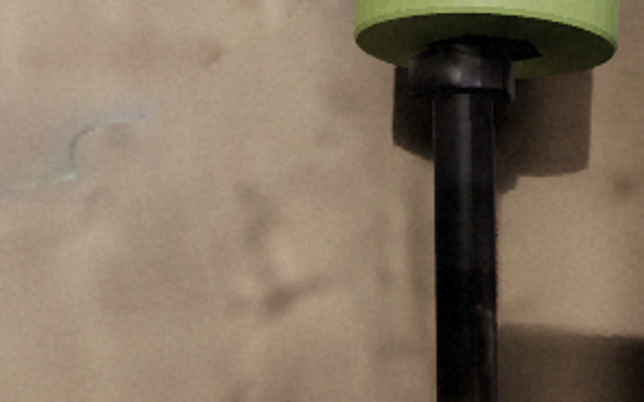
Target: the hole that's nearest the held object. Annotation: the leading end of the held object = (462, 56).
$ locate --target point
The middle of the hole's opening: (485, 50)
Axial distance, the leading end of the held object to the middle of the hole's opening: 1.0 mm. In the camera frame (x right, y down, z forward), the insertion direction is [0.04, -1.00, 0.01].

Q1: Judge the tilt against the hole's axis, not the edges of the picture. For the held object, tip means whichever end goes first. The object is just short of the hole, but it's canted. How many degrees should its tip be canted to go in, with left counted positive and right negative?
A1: -3°

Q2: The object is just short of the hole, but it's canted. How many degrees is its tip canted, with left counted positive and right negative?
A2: +3°

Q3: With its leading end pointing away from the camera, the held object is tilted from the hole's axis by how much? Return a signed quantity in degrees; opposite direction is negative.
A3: +3
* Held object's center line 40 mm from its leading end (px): (467, 386)
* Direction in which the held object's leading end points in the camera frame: [-0.02, -1.00, 0.06]
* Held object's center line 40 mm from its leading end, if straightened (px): (448, 383)
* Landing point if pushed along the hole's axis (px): (462, 49)
